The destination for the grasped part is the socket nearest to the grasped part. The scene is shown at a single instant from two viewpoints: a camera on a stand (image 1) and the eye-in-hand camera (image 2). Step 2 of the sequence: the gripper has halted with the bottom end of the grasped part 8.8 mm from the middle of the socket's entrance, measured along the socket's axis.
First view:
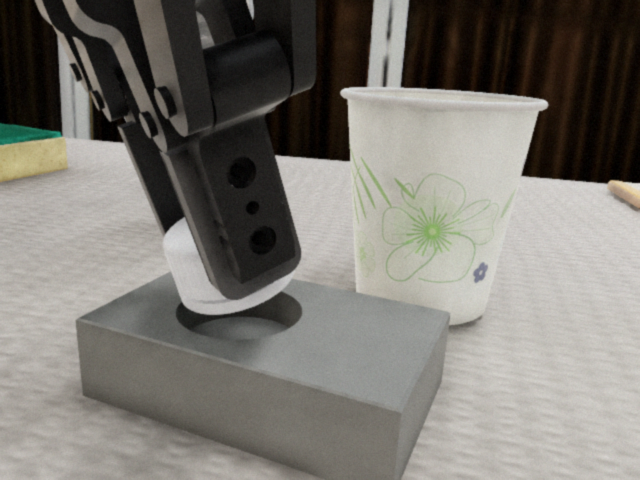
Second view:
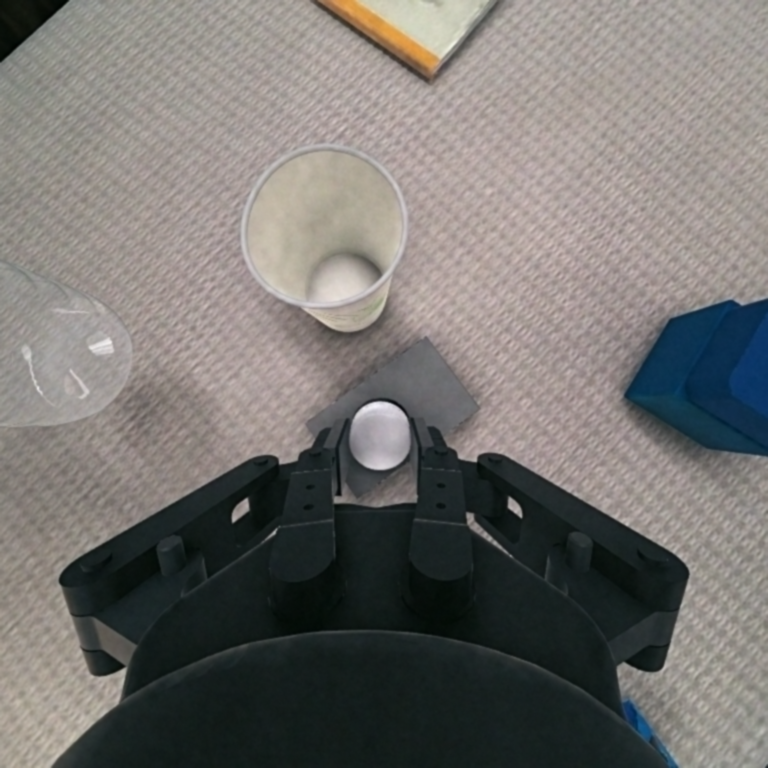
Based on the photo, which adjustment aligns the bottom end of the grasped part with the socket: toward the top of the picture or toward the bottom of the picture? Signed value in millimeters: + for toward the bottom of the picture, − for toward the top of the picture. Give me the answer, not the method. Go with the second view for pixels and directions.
-0.4

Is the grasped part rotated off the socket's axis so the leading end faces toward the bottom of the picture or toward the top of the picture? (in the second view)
up
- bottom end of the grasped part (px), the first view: [238, 280]
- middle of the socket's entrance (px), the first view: [240, 309]
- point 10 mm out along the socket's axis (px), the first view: [240, 276]
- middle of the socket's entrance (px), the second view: [381, 427]
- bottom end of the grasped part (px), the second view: [380, 429]
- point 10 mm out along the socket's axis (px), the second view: [380, 428]
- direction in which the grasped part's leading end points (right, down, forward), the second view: [0.01, -0.21, 0.98]
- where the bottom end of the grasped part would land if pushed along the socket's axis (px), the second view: [380, 428]
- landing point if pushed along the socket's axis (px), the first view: [238, 309]

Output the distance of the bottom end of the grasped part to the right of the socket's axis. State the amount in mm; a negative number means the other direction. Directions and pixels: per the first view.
-0.4
